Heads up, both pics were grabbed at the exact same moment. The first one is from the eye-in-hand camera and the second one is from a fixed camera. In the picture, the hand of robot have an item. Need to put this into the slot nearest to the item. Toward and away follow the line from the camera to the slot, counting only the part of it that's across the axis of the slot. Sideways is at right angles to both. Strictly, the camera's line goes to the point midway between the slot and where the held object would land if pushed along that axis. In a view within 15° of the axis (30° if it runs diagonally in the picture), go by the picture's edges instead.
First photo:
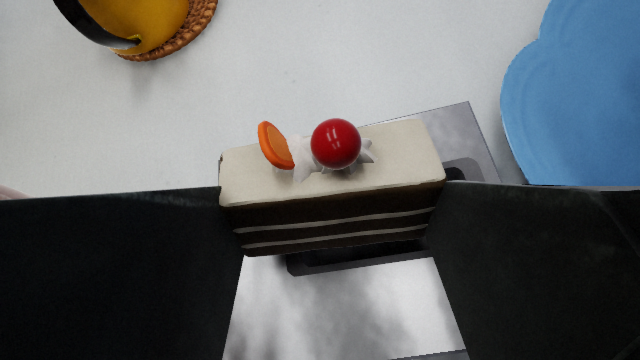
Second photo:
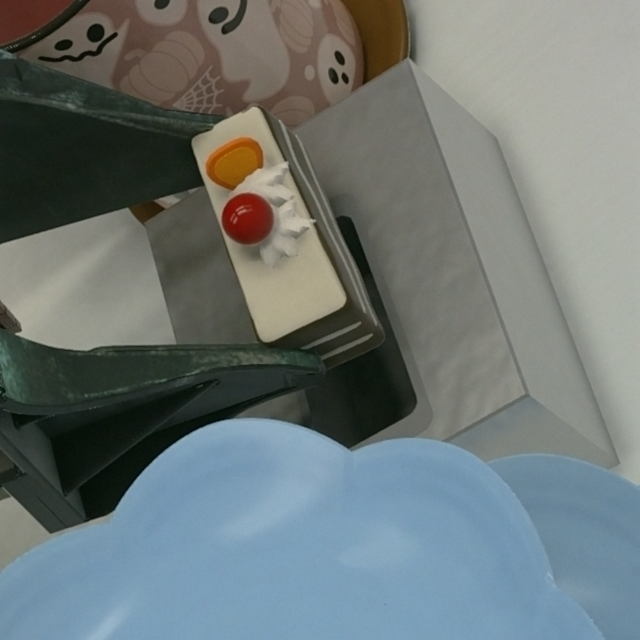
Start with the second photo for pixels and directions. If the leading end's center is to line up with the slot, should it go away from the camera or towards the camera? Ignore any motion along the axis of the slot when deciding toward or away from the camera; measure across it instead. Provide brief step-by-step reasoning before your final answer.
The second photo: leading end at (306, 262), slot at (339, 333)
The first photo: leading end at (330, 219), slot at (383, 218)
Let g be the gap along the axis, d the offset away from the second photo's camera, and s the offset downward in the second photo
s ≈ -10.4 mm
In the second photo it looks 18.6 mm out along the axis: 0.64 g + 0.77 d + 0.01 s = 18.6
In the first photo it looks 2.2 mm out along the axis: 0.31 g - 0.53 d - 0.79 s = 2.2
Solving: g = 9.1 mm, d = 16.7 mm
So: towards

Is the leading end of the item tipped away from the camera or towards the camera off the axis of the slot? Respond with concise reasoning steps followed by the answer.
If it were straight, the item would be seen about 41° from end-on
It's seen about 27° from end-on
Its rear end leans 41 - 27 = 14° towards the camera, so its leading end points away from the camera
So: away
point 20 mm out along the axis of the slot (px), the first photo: (380, 200)
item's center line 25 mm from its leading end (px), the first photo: (328, 180)
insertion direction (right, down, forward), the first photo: [0.22, 0.41, 0.89]
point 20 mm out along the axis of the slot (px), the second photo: (299, 305)
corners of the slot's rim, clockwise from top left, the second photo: (264, 261), (353, 207), (420, 408), (324, 463)
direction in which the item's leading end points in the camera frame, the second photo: [0.32, 0.30, 0.90]
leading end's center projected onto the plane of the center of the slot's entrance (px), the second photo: (323, 275)
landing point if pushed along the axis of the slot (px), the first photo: (334, 226)
